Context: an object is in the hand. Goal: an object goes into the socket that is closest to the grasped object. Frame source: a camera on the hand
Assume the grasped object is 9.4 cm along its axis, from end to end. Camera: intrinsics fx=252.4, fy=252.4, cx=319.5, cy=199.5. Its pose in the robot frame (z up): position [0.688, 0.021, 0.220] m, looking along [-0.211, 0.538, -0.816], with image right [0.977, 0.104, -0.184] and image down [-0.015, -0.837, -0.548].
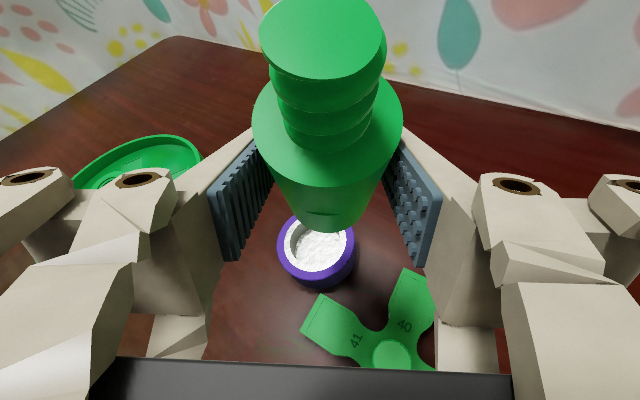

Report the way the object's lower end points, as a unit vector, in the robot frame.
[-0.17, 0.27, -0.95]

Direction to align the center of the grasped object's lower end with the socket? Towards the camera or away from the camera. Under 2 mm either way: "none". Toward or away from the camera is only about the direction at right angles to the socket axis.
Away

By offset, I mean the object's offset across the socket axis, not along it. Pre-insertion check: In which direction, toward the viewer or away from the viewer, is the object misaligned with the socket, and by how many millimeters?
Toward the viewer, 22 mm

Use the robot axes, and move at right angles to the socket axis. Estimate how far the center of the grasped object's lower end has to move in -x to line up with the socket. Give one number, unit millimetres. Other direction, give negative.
27

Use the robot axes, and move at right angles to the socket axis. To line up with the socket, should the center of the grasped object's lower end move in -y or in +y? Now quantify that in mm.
+y, 12 mm

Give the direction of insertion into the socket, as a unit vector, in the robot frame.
[0.00, 0.00, -1.00]

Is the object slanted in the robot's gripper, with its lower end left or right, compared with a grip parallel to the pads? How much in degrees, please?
0°

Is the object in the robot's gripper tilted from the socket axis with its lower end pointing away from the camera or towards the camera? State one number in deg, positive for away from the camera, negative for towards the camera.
18

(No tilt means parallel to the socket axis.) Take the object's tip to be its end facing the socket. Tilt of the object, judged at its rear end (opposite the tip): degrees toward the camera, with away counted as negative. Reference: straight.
18°

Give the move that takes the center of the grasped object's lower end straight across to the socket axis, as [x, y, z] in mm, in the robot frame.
[-26.5, 11.6, 0.0]
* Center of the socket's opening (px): (314, 240)
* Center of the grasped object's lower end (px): (328, 194)
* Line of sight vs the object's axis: 19°
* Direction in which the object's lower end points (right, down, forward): [0.04, 0.30, 0.95]
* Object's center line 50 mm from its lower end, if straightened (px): (306, 117)
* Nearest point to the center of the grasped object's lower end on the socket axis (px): (284, 178)
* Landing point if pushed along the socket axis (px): (344, 254)
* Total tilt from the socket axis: 18°
